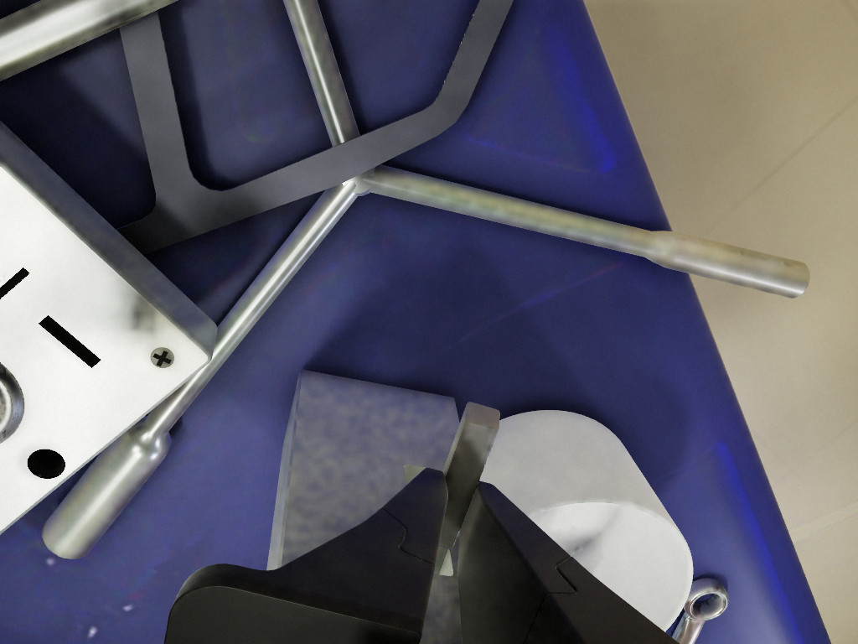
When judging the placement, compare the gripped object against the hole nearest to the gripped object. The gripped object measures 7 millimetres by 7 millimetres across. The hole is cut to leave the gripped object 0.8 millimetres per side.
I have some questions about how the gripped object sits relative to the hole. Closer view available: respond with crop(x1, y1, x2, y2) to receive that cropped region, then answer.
crop(310, 380, 560, 630)
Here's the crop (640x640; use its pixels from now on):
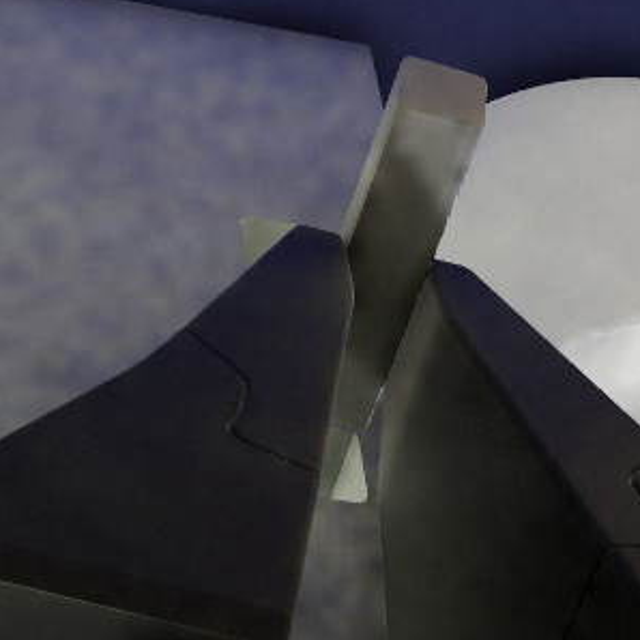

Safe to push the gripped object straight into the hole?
No. Swing the gripped object's back end 3.9° away from the camera, pivoting on its leading end. Twist it 10.7° counterclockwise, as seen from its back end. Shift the gripped object 0.0040 m towards the camera. Then push it straight in.

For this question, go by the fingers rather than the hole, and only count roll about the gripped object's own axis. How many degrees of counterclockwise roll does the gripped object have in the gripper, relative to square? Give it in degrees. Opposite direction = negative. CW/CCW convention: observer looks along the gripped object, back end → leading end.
-2.6

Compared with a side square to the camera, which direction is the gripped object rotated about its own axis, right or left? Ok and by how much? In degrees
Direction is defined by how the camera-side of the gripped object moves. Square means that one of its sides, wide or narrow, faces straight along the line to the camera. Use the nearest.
right, 8.8°

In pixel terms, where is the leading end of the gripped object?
[330, 394]

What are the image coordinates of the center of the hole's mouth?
[313, 459]

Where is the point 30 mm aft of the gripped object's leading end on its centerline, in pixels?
[433, 118]

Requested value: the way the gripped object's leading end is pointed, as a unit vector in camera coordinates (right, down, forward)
[-0.26, 0.84, 0.48]

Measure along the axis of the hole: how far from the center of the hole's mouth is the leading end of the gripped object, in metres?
0.0038 m

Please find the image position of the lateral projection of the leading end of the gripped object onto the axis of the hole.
[325, 425]

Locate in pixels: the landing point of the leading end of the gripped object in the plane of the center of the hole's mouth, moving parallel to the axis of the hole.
[318, 427]

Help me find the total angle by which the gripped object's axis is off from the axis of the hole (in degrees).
4.1°
